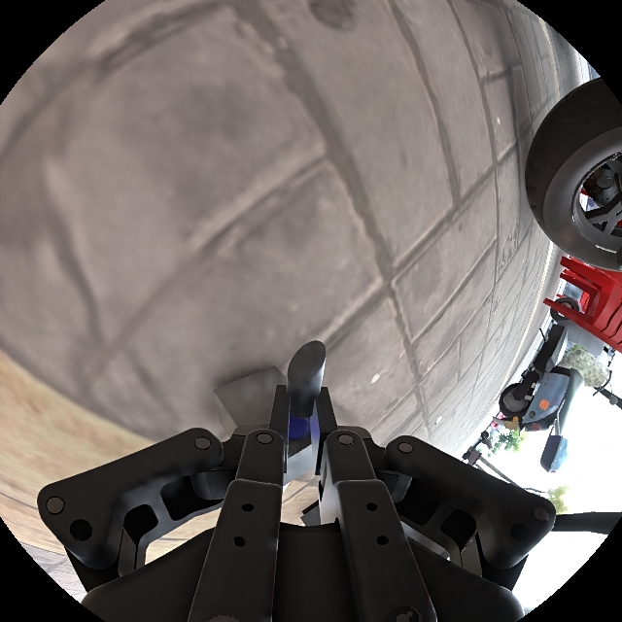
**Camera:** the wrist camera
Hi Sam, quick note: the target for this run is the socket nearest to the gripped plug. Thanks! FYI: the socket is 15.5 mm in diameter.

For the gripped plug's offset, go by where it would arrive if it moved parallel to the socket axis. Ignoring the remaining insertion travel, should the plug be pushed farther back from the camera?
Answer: No.
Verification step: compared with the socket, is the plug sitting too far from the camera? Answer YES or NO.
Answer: YES
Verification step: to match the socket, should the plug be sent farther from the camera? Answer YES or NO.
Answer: NO
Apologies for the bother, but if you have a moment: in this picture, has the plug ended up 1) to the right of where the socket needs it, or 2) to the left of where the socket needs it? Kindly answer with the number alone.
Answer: 1
